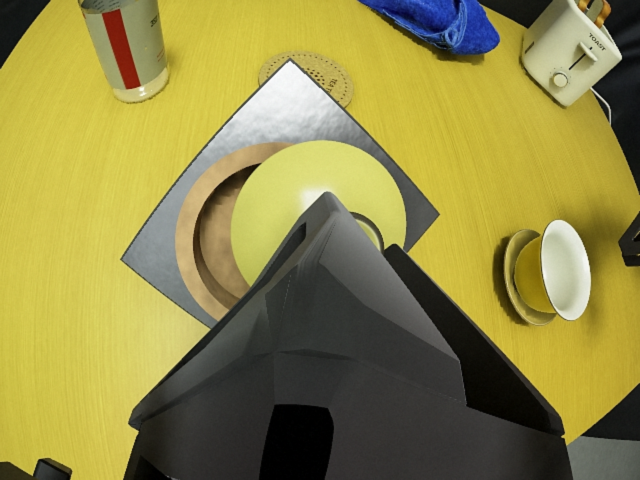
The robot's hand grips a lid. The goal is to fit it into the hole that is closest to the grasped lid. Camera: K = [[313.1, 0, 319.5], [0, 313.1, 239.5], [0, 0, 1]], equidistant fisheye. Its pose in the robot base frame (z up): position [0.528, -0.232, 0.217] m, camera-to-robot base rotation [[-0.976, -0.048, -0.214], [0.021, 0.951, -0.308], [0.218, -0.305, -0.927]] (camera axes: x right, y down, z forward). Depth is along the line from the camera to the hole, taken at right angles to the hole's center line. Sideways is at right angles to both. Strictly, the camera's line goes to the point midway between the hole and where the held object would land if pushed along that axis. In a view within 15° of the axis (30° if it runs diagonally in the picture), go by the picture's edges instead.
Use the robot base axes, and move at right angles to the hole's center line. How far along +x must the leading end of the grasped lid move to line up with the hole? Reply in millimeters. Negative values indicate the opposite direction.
+17
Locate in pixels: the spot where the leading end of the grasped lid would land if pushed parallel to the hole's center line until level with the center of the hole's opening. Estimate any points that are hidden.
x=316, y=226
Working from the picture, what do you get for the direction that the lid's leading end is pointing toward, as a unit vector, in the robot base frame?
[0.01, -0.53, -0.85]
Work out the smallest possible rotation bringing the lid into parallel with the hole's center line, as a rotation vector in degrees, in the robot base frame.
[0, 0, 0]
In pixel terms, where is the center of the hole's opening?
x=277, y=247
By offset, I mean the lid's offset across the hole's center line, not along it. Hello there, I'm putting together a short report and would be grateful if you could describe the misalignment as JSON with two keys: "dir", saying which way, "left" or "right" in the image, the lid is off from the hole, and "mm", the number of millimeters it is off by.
{"dir": "right", "mm": 20}
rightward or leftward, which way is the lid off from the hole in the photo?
rightward
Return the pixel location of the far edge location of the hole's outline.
x=318, y=310
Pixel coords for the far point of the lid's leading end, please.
x=361, y=300
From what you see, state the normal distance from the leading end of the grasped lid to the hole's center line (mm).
20
